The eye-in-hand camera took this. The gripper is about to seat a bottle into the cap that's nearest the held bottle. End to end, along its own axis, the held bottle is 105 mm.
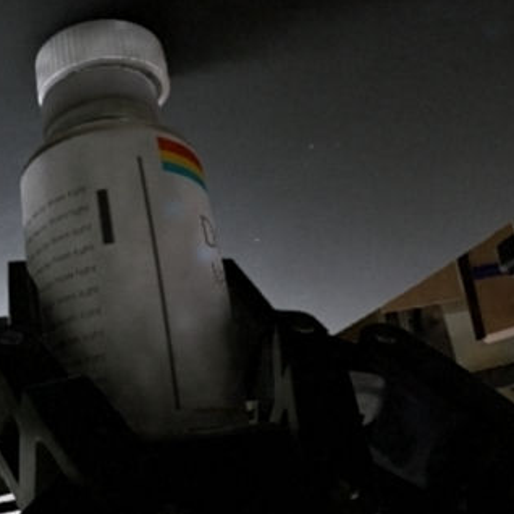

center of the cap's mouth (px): (104, 96)
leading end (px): (99, 104)
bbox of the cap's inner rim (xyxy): [46, 62, 162, 126]
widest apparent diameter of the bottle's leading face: 116 px
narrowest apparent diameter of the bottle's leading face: 70 px
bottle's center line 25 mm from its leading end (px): (110, 175)
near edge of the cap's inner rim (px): (100, 63)
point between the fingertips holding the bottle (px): (119, 287)
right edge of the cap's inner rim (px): (162, 89)
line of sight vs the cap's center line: 58 deg
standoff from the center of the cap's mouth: 2.7 mm
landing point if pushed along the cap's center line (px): (98, 97)
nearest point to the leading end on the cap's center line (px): (106, 104)

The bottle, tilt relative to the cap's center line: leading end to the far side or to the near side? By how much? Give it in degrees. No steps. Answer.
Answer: 6 deg to the far side

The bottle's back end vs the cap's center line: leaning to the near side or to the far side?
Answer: near side

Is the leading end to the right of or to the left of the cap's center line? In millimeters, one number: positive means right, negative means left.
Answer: -2.0
